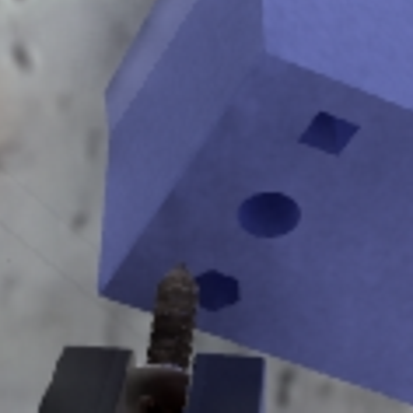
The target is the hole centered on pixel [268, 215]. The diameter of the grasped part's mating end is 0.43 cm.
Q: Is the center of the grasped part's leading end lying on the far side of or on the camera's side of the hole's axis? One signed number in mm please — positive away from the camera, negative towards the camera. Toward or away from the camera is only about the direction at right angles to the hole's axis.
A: +3.7
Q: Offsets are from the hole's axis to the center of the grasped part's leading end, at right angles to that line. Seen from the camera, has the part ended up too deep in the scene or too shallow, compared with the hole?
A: Too deep
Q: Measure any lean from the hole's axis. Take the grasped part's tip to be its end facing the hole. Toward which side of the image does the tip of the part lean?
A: Right
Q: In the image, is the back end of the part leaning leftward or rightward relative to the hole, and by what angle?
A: Leftward, 6°
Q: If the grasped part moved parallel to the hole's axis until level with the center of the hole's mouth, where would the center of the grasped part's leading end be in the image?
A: (181, 241)
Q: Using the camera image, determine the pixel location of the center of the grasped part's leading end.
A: (180, 265)
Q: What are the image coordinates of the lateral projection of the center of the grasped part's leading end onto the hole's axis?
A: (269, 238)
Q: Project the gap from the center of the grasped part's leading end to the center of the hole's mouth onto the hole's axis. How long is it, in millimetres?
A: 3.1 mm
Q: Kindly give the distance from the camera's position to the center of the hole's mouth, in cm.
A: 16.6 cm
